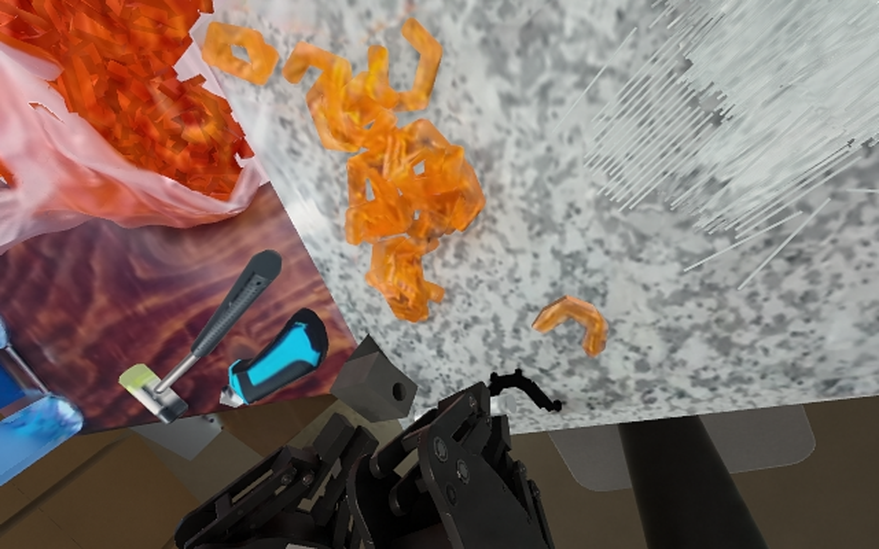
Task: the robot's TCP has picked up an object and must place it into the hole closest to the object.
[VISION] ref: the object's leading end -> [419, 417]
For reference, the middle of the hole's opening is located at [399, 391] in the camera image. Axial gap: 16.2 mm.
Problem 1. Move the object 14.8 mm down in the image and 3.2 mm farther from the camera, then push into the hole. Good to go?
No. That move goes the wrong way. Move the object 14.8 mm up in the image and 3.2 mm farther from the camera. Then push it straight in.
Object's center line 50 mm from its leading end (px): [502, 405]
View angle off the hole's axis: 42 degrees
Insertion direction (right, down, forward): [-0.73, 0.34, 0.59]
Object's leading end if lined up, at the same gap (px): [419, 387]
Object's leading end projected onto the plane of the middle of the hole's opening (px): [398, 420]
